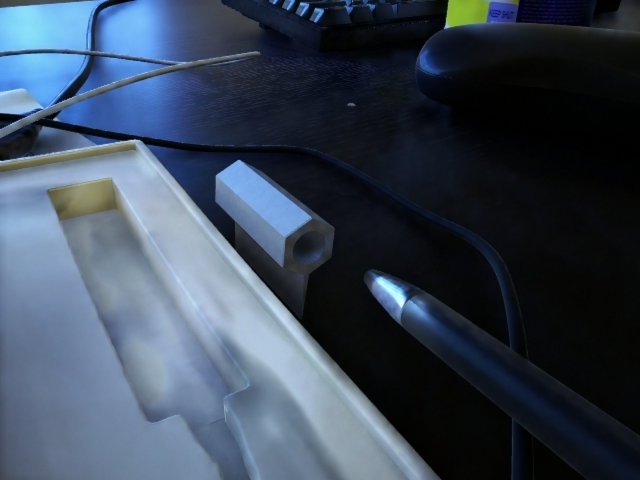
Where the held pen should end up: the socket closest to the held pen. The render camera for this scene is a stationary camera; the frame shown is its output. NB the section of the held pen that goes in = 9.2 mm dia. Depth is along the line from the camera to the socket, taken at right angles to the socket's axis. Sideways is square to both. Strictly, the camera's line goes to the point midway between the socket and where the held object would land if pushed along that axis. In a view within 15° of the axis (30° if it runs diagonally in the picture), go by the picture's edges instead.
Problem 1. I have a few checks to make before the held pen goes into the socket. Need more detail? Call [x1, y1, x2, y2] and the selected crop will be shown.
[240, 180, 450, 390]
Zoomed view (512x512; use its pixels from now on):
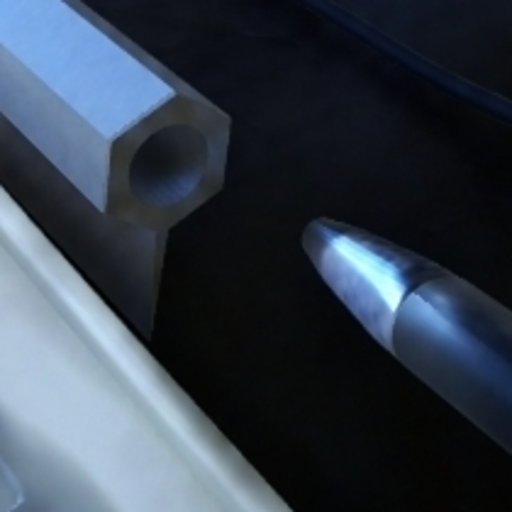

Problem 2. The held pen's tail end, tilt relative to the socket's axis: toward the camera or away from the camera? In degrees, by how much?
Toward, 13°

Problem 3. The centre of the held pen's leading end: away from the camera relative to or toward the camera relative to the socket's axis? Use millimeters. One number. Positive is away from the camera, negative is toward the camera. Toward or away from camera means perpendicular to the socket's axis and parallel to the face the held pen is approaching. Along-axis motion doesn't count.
7.3
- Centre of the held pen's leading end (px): (319, 236)
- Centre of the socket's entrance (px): (168, 166)
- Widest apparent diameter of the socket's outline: 94 px
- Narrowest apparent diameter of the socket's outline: 68 px
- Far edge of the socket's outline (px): (194, 187)
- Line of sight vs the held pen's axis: 36°
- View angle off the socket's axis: 43°
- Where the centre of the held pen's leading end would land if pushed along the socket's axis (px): (233, 166)
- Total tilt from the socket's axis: 14°
